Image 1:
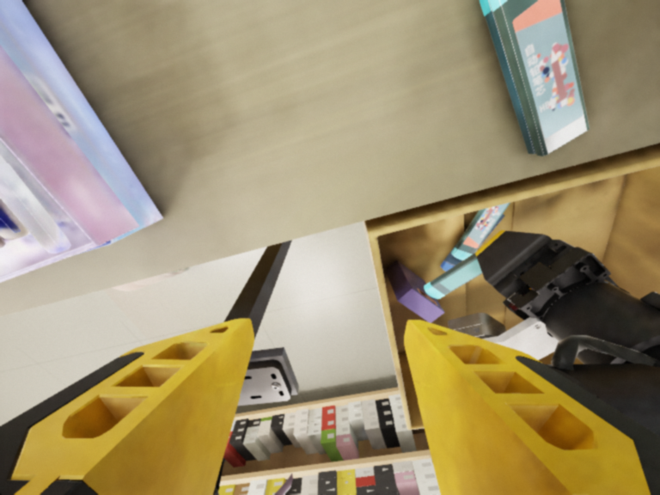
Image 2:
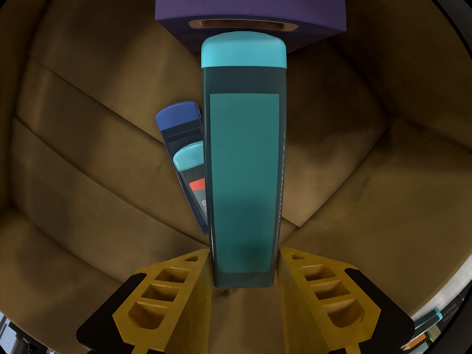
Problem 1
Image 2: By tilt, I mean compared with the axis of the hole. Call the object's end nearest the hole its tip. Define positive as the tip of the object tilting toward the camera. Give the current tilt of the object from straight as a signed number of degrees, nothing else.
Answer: -10
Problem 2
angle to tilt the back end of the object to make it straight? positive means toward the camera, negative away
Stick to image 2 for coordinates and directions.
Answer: -10°
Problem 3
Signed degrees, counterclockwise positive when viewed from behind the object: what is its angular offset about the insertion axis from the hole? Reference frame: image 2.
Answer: +4
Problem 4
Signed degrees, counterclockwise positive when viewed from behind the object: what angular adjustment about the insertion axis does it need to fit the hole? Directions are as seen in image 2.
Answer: -4
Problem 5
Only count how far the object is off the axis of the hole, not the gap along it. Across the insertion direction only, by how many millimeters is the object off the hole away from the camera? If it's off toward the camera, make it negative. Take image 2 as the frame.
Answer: +3 mm
